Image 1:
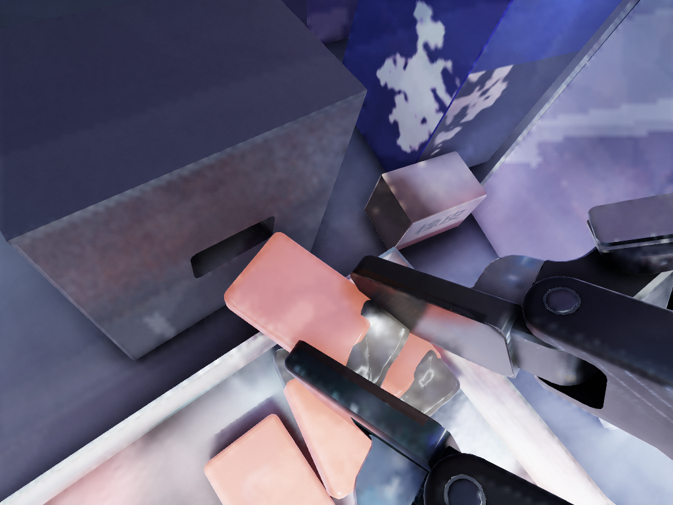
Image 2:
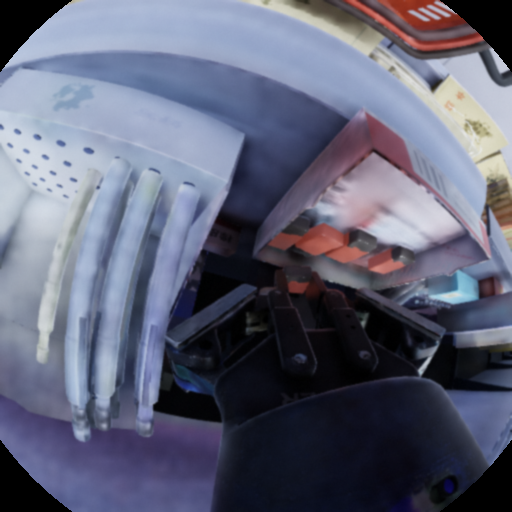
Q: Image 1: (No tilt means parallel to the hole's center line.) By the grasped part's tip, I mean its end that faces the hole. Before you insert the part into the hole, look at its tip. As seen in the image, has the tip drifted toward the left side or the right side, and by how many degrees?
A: The left side, 17 degrees
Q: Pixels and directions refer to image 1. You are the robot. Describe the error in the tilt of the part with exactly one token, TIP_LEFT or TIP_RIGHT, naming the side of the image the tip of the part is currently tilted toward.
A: TIP_LEFT
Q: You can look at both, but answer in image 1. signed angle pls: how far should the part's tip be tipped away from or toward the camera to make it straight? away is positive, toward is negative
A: +9°
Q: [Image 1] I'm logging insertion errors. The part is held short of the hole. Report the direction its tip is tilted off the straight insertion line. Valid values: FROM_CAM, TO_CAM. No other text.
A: TO_CAM
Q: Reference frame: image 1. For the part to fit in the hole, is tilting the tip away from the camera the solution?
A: Yes
